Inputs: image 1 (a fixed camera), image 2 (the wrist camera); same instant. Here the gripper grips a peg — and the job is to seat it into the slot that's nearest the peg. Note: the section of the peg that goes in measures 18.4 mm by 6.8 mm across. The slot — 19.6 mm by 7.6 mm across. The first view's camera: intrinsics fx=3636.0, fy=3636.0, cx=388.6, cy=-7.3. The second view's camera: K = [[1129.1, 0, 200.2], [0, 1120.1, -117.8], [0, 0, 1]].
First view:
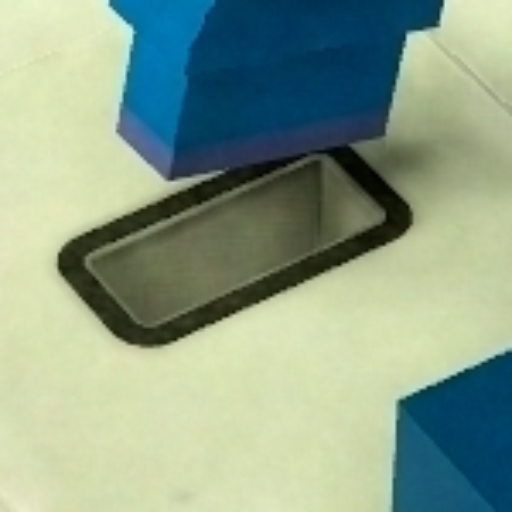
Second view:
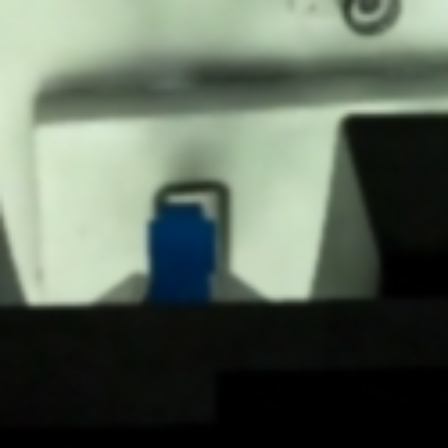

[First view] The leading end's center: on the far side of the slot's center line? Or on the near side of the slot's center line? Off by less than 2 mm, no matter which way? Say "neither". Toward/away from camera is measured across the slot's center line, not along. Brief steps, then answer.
The first view: leading end at [251, 134], slot at [236, 237]
The second view: leading end at [181, 258], slot at [192, 245]
Let g be the gap along the axis, d the offset away from the first view's camera, and s the offset to the right in the first view
s ≈ 0.9 mm
In the first view it looks 7.1 mm out along the axis: 0.72 g + 0.69 d = 7.1
In the second view it looks 1.6 mm out along the axis: 0.62 g - 0.52 d - 0.58 s = 1.6
Solving: g = 6.4 mm, d = 3.6 mm
=> far side
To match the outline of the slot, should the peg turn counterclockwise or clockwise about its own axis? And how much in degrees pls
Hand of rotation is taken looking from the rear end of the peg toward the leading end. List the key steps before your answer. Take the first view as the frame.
Across its leading end, its midline runs from [140, 157] to [358, 113]
Matched to the slot, that would run from [141, 158] to [357, 112]
So it's rolled about 1° clockwise
=> counterclockwise, 1 degree
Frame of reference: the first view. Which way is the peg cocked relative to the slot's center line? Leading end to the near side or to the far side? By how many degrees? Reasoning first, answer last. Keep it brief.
If it were straight, the peg would be seen about 48° from end-on
It's seen about 60° from end-on
Its rear end leans 60 - 48 = 12° to the far side, so its leading end points to the near side
=> near side, 12 degrees
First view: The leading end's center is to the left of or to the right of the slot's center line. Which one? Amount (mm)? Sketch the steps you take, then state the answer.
Leading end at [251, 134], slot at [236, 237]
Gap along the axis ≈ 6.4 mm
Pushed straight in, it lands at [250, 202]
Its miss has a component of 13.3 px right
Scale that way ≈ 14.34 px/mm
Offset = 13.3 / 14.34 = 0.9 mm
=> right, 0.9 mm
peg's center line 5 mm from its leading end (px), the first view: [264, 72]
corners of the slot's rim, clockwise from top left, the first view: [87, 259], [321, 155], [382, 217], [146, 324]
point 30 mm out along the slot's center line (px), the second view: [216, 386]
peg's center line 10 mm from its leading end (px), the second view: [182, 289]
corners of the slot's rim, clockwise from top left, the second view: [168, 196], [215, 193], [215, 292], [169, 296]
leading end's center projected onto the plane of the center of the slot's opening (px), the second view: [177, 232]
